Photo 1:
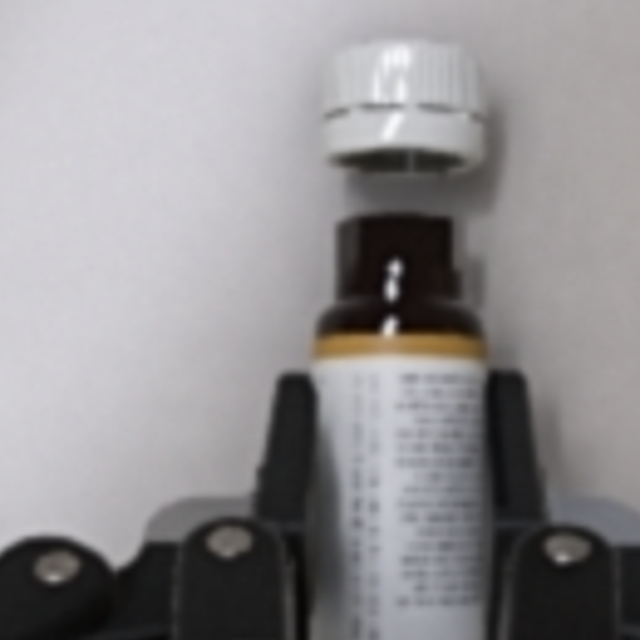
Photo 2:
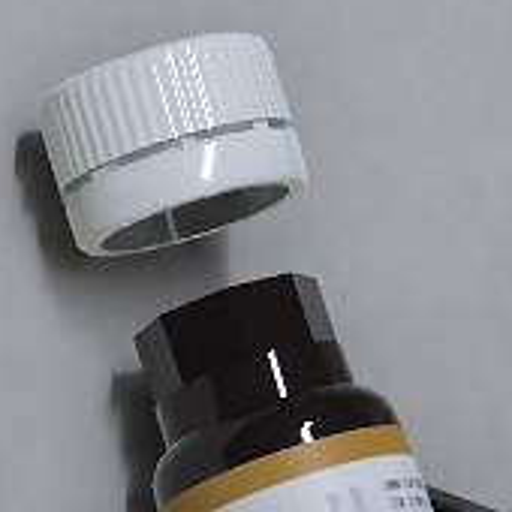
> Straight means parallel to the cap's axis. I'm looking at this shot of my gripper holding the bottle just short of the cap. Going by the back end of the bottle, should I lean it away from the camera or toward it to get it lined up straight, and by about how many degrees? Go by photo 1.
Away from the camera, 2°
